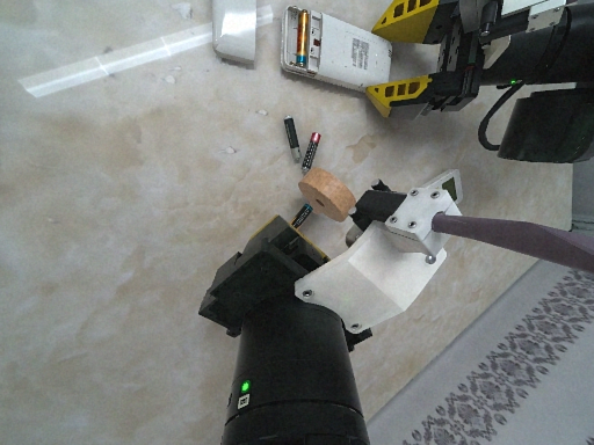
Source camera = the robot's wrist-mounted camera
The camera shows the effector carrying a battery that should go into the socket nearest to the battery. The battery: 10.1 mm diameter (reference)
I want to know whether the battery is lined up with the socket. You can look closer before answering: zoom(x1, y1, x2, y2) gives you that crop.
zoom(240, 150, 360, 270)
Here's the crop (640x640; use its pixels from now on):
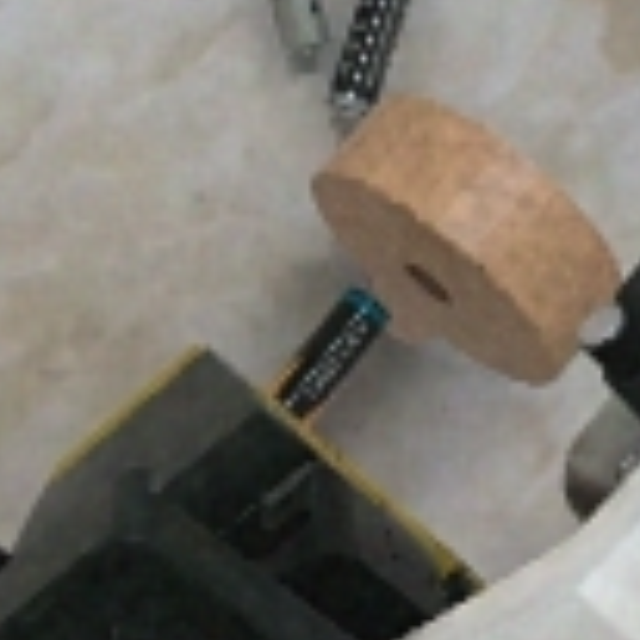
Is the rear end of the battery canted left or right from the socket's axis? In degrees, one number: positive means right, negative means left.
3.5
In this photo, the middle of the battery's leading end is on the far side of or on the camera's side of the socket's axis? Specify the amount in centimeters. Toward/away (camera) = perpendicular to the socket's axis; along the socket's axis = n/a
Unclear from this view: probably between 0.20 cm to the camera's side and 1.70 cm to the far side. A closer look or another angle would help.
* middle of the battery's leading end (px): (371, 300)
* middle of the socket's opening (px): (428, 284)
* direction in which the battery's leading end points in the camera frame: [0.61, -0.79, 0.13]
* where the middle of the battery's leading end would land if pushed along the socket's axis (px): (396, 271)
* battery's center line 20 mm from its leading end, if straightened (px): (299, 382)
